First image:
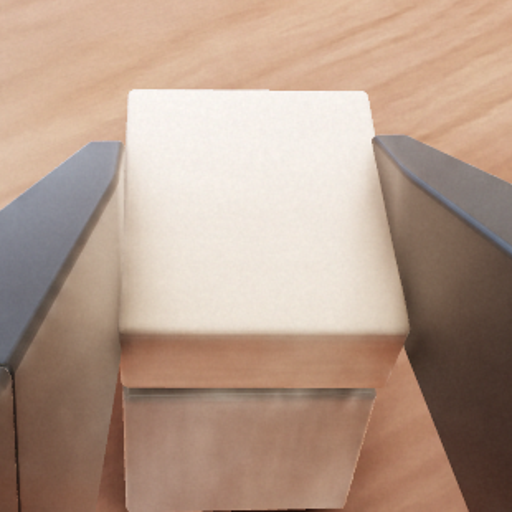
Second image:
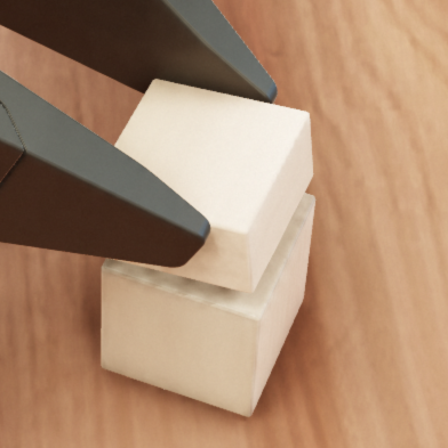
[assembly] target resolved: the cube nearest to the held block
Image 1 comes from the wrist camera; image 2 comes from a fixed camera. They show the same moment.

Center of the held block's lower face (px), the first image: (246, 262)
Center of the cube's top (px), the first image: (241, 277)
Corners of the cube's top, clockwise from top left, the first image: (127, 176), (337, 178), (380, 401), (121, 400)
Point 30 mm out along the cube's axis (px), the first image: (263, 114)
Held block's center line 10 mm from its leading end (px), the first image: (251, 221)
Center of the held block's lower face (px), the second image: (205, 215)
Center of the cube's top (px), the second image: (208, 229)
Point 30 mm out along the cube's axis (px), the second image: (213, 113)
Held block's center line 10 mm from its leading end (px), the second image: (200, 174)
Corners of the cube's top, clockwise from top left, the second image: (159, 146), (317, 194), (260, 319), (96, 266)
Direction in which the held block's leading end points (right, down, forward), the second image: [0.11, 0.69, 0.72]
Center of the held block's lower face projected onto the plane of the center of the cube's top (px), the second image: (205, 230)
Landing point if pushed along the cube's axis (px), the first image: (244, 281)
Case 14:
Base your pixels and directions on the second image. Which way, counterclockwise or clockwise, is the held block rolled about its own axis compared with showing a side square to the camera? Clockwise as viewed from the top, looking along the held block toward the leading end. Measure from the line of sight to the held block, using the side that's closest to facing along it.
Clockwise
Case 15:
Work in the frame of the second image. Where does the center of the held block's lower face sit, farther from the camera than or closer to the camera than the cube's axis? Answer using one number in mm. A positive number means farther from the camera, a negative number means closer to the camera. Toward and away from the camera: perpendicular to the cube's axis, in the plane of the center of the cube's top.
0
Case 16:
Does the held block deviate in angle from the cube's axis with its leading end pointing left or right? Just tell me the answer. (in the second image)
Right
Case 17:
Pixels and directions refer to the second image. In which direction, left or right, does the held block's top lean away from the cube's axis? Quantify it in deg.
6° left
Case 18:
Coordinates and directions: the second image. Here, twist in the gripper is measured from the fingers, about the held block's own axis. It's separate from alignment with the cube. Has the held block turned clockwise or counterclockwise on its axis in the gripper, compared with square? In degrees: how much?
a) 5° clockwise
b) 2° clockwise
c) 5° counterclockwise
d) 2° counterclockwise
b
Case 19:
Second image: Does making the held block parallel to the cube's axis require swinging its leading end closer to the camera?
No
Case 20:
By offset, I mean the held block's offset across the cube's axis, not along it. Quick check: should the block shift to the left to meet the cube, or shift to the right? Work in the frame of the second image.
It should shift to the right.
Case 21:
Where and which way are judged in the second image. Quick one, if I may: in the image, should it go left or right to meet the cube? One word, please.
right
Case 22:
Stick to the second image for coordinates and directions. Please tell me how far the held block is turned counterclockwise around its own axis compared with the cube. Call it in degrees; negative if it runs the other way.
-1
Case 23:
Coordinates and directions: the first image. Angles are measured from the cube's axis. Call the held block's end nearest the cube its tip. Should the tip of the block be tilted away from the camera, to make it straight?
No
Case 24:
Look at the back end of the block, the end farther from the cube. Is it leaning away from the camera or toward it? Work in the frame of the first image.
Toward it
